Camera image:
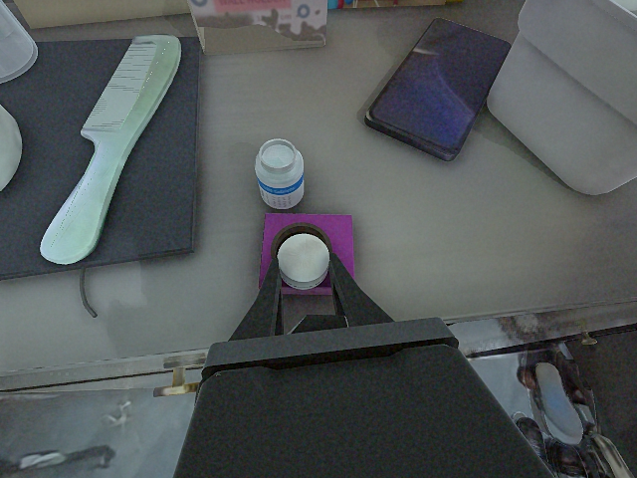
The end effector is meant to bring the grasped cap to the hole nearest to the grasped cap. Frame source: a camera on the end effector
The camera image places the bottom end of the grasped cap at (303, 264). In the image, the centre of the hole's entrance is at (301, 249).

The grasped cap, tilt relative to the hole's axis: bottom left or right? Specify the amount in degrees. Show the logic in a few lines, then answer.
Bottom at (303, 264)
10 mm back along its center line: (303, 258)
If it were straight, that would be at (303, 258)
The difference has a component of 0.5 px right
At about 1.94 px/mm, that's 0.5 / 1.94 = 0.3 mm
Its upper end leans asin(0.3 / 10) = 2° that way, so its bottom points left
Answer: 2° left

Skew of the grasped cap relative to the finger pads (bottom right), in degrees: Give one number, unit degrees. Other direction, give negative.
-2

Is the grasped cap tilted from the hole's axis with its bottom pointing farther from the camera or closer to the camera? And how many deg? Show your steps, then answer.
If it were straight, the grasped cap would be seen about 20° from end-on
It's seen about 20° from end-on
Its upper end leans 20 - 20 = 0°
Answer: 0°

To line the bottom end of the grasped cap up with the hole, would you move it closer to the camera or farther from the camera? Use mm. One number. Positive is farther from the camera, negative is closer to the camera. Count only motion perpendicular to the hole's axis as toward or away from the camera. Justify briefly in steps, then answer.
Bottom at (303, 264), hole at (301, 249)
Gap along the axis ≈ 5.2 mm
Pushed straight in, it lands at (303, 268)
Its miss has a component of 18.7 px closer to the camera
Scale that way ≈ 1.64 px/mm
Offset = 18.7 / 1.64 = 11.4 mm
Answer: 11.4

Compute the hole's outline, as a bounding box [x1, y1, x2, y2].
[274, 225, 327, 274]

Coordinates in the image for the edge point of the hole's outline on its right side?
(327, 248)

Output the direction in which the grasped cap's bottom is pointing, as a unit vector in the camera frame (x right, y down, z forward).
[-0.06, 0.42, 0.91]

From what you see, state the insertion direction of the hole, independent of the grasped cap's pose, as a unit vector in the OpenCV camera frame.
[-0.03, 0.42, 0.91]

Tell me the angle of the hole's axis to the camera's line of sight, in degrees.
23

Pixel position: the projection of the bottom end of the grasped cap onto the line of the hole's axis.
(301, 245)
